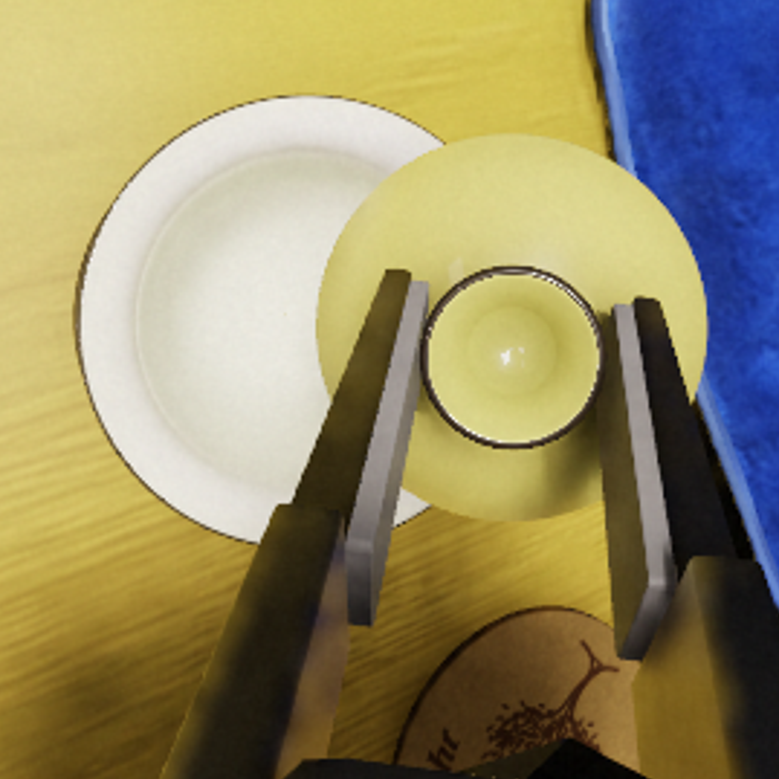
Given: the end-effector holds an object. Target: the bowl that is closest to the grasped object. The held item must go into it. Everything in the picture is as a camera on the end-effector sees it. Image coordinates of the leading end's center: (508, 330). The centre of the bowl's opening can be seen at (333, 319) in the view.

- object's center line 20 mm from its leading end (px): (511, 346)
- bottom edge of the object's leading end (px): (496, 518)
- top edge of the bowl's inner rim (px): (351, 109)
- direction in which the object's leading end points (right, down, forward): [0.05, -0.07, 1.00]

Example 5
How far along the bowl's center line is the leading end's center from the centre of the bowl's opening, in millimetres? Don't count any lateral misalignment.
Can't tell exactly when looking along the axis: about 15 to 30 mm. A look from the side would settle it.
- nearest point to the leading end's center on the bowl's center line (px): (361, 321)
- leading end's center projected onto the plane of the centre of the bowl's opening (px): (467, 327)
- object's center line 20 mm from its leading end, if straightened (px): (565, 334)

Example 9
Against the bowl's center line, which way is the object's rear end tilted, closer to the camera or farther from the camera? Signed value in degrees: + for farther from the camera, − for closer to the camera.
-27.0

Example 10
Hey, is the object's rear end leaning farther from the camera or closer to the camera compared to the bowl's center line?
closer

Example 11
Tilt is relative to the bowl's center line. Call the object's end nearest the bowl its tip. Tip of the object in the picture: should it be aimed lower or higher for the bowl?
lower

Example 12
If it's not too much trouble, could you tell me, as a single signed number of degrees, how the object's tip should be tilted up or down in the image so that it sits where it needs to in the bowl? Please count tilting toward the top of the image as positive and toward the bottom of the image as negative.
-7.8°

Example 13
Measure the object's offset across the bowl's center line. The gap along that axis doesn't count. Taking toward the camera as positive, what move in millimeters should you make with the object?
30 mm

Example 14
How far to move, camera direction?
30 mm toward the camera.
